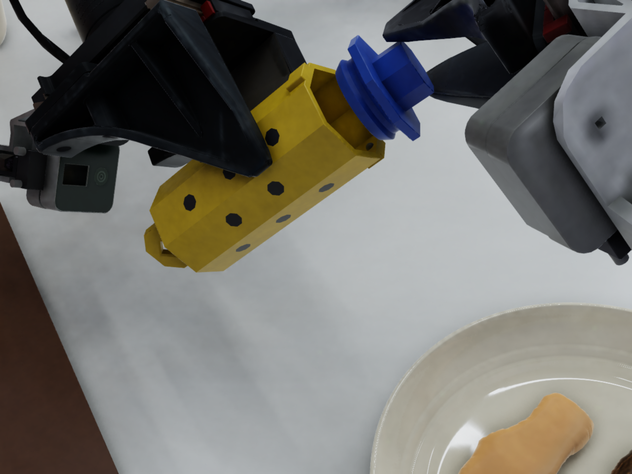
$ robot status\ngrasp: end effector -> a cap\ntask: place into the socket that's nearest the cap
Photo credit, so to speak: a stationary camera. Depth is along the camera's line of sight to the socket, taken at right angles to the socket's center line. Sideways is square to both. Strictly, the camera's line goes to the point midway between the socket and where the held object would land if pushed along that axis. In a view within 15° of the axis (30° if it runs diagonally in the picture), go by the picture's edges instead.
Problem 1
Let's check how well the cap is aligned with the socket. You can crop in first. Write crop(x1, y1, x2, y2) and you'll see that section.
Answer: crop(280, 40, 450, 210)
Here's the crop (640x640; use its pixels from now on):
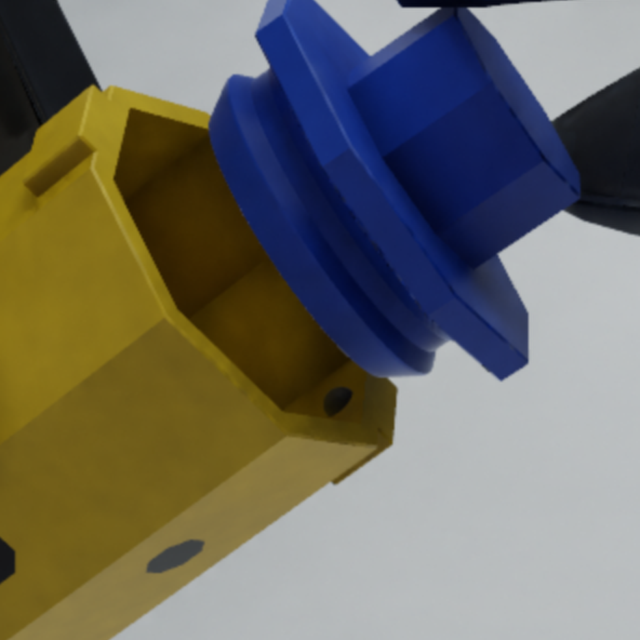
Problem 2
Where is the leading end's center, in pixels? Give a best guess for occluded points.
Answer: (299, 246)
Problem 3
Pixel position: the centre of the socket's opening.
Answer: (246, 266)
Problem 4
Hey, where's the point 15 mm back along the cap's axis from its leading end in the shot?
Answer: (411, 169)
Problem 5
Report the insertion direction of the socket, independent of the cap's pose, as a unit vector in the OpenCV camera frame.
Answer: [-0.72, 0.50, 0.49]
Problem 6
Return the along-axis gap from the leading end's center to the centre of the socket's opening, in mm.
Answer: 6 mm
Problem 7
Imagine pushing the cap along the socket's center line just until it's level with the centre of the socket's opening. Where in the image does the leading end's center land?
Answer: (258, 277)
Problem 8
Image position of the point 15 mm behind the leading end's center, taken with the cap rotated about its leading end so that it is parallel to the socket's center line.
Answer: (402, 167)
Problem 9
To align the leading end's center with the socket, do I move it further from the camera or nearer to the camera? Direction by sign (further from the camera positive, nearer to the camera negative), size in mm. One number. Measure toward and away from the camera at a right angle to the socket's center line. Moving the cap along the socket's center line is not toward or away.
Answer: -1
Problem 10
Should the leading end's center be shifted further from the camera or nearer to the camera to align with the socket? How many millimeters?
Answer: Nearer, 1 mm
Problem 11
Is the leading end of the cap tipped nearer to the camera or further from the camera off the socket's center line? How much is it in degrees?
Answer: Nearer, 11 deg
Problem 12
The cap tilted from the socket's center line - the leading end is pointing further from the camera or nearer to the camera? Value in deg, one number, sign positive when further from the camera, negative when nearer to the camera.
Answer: -11
